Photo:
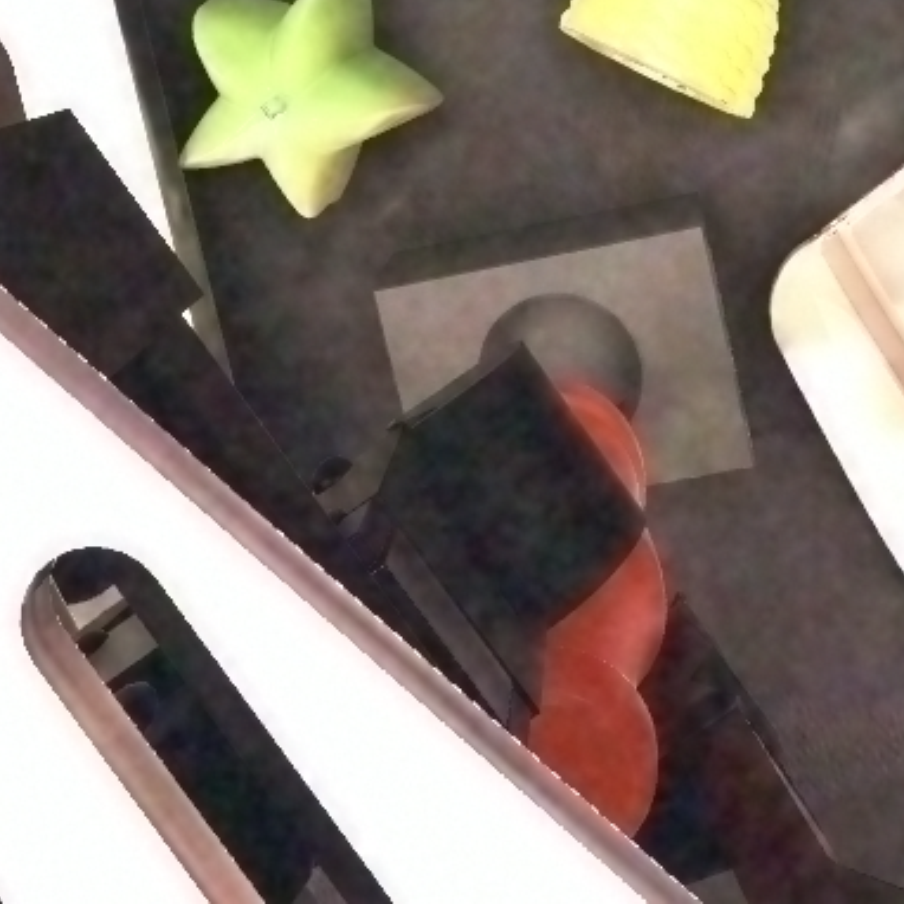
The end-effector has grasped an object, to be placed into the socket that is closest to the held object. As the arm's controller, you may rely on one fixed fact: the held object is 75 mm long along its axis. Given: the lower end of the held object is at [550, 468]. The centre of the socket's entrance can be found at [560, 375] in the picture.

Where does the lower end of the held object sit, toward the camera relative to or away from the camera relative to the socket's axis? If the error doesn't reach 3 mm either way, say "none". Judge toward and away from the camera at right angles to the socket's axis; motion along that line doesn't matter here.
none
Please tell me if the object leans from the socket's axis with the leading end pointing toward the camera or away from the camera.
Away
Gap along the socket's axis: 3.50 cm
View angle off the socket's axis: 24°
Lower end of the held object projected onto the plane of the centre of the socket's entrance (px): [563, 376]
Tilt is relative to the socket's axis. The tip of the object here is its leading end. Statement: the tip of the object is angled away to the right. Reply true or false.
false
